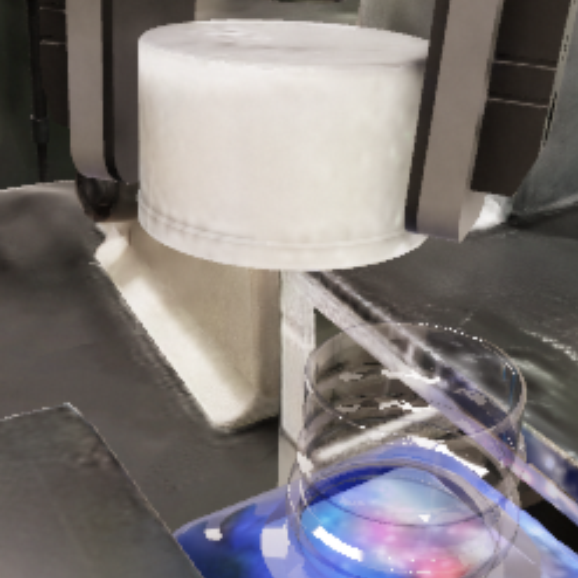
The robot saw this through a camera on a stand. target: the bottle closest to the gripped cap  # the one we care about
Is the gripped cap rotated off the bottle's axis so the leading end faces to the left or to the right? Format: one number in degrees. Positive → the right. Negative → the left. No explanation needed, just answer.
-1
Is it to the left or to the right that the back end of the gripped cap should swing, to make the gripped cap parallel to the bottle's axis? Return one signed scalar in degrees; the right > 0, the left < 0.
-1
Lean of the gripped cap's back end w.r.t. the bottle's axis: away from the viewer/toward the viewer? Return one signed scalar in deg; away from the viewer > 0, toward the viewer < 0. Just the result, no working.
5
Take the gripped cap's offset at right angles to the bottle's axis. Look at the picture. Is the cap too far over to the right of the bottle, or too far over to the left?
left
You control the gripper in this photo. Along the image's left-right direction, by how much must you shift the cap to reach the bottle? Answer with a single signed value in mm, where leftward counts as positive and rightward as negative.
-20.0 mm
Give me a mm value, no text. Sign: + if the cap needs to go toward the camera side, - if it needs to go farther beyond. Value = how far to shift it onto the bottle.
2.9
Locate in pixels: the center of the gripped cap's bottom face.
(286, 215)
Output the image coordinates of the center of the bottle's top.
(413, 373)
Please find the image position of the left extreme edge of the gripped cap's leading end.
(142, 205)
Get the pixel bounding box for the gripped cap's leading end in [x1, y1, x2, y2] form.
[138, 174, 430, 271]
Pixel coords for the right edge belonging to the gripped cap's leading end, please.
(431, 225)
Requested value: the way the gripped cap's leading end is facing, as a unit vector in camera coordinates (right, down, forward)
[-0.05, 0.88, 0.48]
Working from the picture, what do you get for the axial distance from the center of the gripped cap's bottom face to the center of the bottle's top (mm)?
23.4 mm
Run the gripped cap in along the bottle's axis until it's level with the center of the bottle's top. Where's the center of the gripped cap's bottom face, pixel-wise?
(284, 354)
